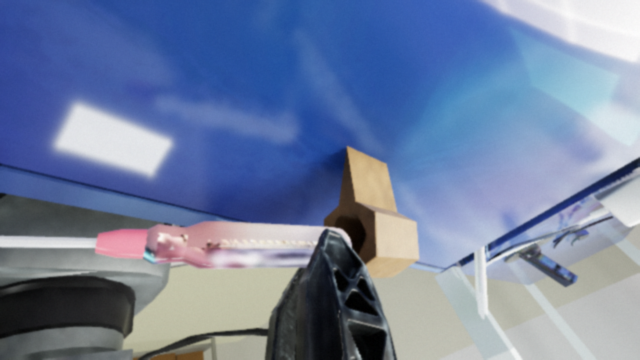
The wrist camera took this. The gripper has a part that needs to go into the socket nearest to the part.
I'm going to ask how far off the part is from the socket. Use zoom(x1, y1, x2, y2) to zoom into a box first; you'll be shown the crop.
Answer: zoom(160, 110, 410, 360)
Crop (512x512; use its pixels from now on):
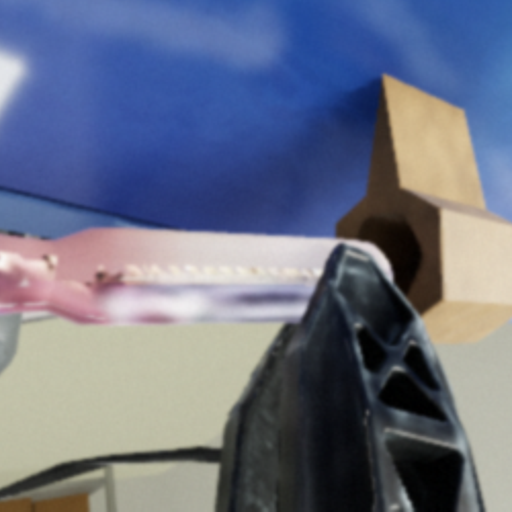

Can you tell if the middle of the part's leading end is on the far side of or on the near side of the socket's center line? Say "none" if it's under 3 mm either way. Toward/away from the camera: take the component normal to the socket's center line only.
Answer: none

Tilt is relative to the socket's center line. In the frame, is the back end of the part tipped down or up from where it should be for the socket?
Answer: down

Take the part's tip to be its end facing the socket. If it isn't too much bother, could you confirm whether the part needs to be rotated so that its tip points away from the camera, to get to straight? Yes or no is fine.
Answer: Yes

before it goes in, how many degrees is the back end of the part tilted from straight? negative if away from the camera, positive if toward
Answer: -8°

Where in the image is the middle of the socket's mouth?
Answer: [383, 257]

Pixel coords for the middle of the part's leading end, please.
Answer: [376, 280]

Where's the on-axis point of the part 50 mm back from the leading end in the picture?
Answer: [156, 276]

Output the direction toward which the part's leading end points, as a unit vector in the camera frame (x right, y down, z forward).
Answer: [0.82, 0.15, 0.56]

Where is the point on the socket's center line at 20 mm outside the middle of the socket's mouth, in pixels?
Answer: [318, 249]

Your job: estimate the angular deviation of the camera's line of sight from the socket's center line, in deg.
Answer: 41°

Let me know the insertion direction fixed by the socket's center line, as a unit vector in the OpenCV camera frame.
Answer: [0.72, 0.22, 0.65]

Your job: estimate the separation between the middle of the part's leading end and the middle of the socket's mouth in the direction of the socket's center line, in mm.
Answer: 2 mm

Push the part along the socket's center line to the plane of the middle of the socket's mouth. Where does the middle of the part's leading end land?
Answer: [381, 281]
